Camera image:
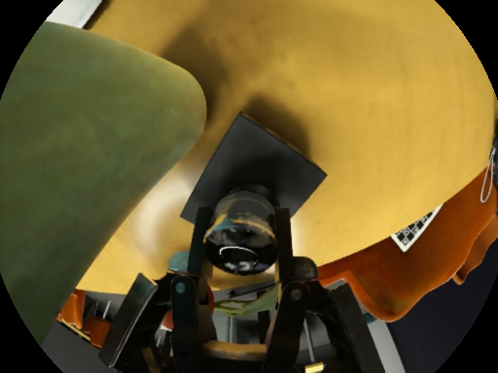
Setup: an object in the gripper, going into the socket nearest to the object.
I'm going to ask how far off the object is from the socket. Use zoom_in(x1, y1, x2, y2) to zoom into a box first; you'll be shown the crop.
zoom_in(180, 170, 300, 290)
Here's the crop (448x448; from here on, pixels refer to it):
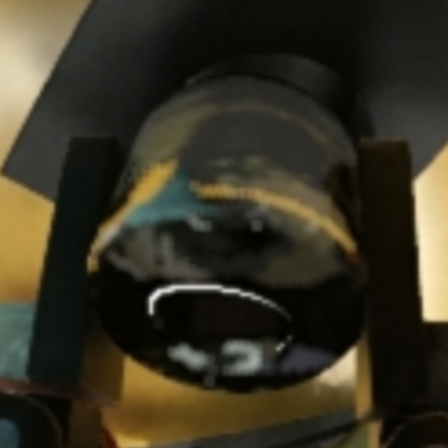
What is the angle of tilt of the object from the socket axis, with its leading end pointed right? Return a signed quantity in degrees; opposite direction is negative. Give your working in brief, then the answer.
Leading end at (245, 168)
30 mm back along its center line: (231, 296)
If it were straight, that would be at (247, 297)
The difference has a component of 15.9 px left
At about 7.63 px/mm, that's 15.9 / 7.63 = 2.1 mm
Its rear end leans asin(2.1 / 30) = 4° that way, so its leading end points right
Answer: +4
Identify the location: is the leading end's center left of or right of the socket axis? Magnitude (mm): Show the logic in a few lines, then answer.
Leading end at (245, 168), socket at (267, 152)
Gap along the axis ≈ 4.8 mm
Pushed straight in, it lands at (245, 152)
Its miss has a component of 21.9 px left
Scale that way ≈ 5.8 px/mm
Offset = 21.9 / 5.8 = 3.8 mm
Answer: Left, 3.8 mm
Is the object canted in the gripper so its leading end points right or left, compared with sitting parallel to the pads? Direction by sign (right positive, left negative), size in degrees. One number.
-1
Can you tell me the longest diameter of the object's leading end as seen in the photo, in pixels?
215 px
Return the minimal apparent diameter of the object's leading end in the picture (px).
175 px
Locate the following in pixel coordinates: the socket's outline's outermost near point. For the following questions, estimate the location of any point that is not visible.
(264, 52)
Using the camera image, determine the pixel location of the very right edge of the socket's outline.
(376, 147)
